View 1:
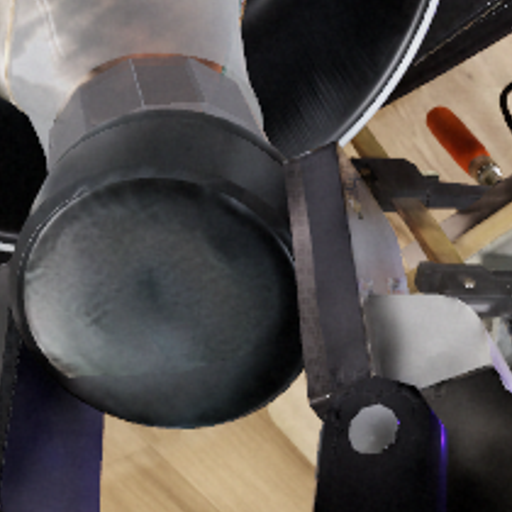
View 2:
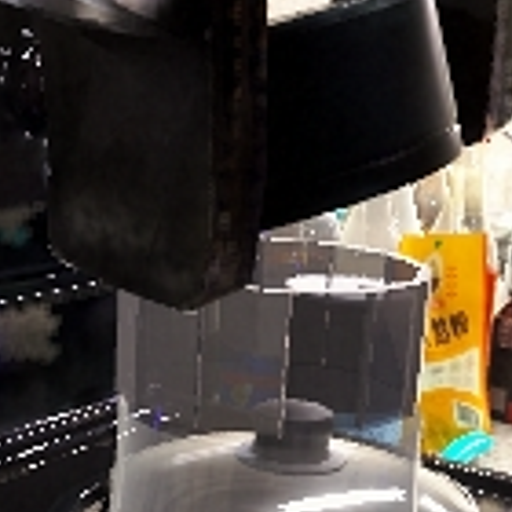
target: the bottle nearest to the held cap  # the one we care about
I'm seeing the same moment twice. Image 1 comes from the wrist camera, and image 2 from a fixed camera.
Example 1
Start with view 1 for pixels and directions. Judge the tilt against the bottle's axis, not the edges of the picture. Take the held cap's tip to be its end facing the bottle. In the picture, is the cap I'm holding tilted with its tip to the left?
No
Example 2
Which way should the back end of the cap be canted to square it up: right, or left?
It should be canted right.
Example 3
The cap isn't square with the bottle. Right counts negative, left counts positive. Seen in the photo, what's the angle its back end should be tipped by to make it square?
-15°
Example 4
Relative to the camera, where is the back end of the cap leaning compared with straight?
Toward the camera
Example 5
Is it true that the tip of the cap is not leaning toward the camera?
Yes
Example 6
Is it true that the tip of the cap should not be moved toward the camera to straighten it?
No
